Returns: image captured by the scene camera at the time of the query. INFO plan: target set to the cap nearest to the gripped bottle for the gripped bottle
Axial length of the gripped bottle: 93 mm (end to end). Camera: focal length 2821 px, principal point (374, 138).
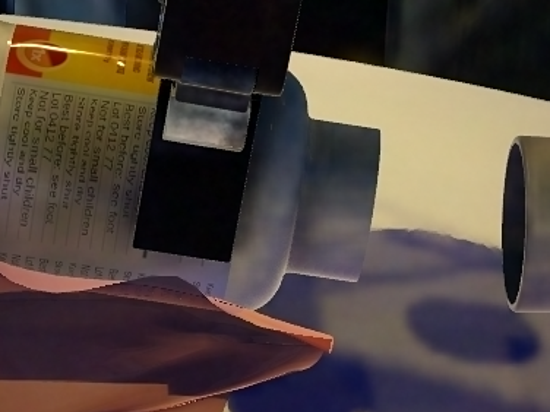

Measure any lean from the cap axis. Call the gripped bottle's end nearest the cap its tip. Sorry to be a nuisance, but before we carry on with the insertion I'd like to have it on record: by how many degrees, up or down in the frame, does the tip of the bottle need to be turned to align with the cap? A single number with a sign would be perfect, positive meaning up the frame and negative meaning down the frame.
+7°
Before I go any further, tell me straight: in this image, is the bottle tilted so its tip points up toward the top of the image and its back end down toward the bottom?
No
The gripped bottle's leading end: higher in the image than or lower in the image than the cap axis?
Higher
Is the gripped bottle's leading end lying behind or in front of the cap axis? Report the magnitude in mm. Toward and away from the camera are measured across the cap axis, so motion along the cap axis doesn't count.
Can't tell exactly from this view: somewhere between 6.0 mm in front and 4.0 mm behind. I'd look again from closer, or from another side.
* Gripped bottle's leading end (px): (367, 205)
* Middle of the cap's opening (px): (513, 223)
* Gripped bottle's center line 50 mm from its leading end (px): (146, 171)
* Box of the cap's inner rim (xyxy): [502, 142, 525, 304]
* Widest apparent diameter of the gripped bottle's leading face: 155 px
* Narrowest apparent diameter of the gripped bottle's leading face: 13 px
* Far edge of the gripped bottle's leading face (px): (360, 205)
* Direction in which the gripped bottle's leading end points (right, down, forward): [0.98, 0.15, 0.08]
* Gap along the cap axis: 33.6 mm
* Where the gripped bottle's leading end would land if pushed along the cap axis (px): (516, 209)
